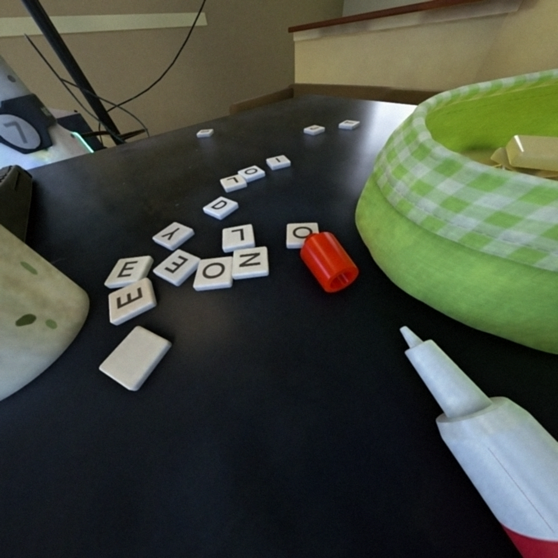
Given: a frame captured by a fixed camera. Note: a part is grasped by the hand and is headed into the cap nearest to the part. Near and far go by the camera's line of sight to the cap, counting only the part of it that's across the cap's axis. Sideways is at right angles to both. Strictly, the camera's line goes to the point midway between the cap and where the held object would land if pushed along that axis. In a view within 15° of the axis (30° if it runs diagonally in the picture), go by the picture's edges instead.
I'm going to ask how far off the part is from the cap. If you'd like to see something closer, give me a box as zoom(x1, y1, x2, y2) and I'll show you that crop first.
zoom(280, 220, 550, 490)
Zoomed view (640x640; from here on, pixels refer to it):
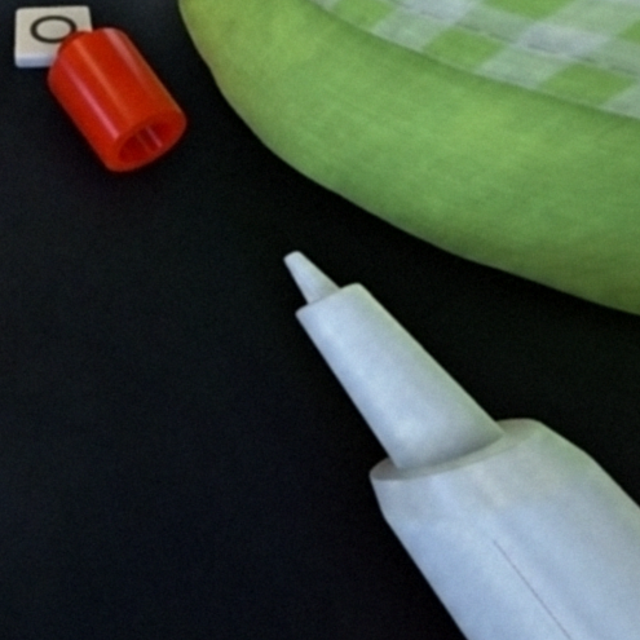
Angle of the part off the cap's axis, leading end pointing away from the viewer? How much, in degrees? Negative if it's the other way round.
1
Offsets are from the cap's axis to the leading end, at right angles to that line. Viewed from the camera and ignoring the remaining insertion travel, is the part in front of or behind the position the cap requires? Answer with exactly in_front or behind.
in_front
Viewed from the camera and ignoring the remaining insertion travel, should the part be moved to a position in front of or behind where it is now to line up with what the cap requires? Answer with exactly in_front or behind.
behind
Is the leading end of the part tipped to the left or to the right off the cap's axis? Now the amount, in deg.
Right, 1°
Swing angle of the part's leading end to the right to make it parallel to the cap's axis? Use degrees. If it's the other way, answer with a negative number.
-1
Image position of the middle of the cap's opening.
(145, 143)
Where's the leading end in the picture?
(290, 254)
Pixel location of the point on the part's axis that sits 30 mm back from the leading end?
(529, 549)
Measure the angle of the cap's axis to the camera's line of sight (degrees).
64°
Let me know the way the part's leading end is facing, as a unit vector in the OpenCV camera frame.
[-0.32, -0.73, 0.60]
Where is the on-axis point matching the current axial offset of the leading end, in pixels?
(246, 281)
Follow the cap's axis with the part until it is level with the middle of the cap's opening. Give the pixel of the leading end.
(173, 113)
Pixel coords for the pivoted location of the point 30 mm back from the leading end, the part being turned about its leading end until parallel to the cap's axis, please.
(531, 545)
